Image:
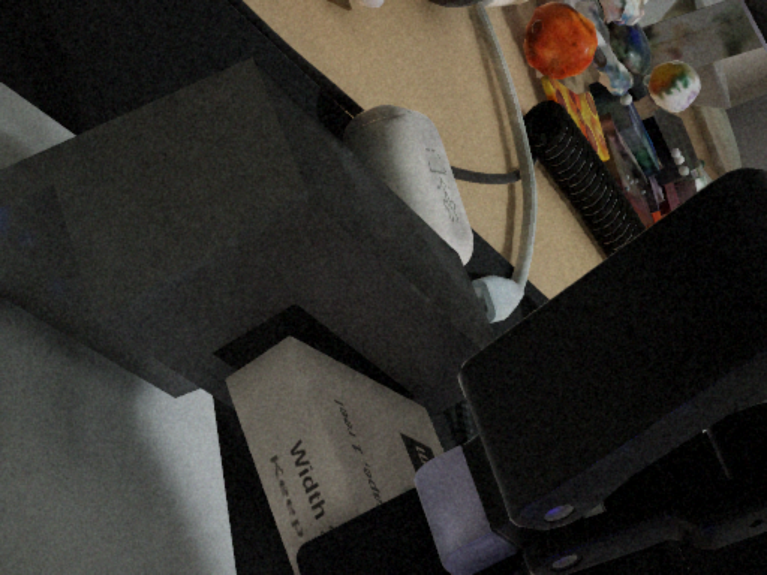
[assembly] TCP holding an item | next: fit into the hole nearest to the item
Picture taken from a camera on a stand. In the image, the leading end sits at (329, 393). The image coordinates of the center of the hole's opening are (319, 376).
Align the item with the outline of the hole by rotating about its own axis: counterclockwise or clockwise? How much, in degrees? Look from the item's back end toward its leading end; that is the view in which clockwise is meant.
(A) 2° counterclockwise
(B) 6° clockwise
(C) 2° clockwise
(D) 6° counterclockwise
B
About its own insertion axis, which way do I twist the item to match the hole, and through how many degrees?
Clockwise, through 6 degrees.
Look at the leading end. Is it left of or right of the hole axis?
right
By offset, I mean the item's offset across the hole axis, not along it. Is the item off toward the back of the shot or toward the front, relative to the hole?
Toward the back
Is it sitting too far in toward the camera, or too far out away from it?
Too far out away from it
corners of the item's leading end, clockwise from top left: (223, 378), (289, 333), (425, 406), (364, 445)
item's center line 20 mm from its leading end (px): (362, 479)
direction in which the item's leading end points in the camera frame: [-0.33, -0.78, 0.53]
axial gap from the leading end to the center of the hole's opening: 2.7 mm
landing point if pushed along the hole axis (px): (325, 381)
